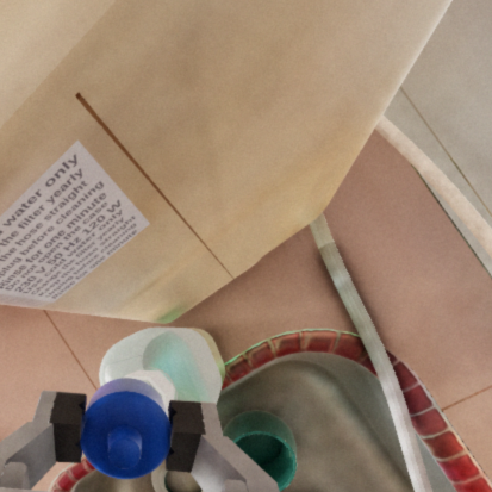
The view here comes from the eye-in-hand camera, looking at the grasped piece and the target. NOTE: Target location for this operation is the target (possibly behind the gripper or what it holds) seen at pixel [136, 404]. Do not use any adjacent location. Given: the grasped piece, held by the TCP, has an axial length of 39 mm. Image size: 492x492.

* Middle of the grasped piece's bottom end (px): (126, 416)
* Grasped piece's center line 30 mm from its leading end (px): (124, 444)
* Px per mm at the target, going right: 2.6
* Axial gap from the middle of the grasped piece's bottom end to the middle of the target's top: 7.0 mm
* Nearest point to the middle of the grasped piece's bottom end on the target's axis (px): (132, 408)
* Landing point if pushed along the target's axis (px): (131, 412)

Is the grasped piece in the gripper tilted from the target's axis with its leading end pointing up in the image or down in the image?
Up

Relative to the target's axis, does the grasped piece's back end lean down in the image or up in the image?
Down

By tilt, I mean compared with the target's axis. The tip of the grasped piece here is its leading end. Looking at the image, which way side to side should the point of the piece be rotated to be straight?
Right

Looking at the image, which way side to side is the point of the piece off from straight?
Left

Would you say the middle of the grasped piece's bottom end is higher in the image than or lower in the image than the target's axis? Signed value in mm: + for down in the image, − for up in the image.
3.1

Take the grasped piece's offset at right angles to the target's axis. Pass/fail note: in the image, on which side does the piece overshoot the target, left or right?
Left
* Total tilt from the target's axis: 15 degrees
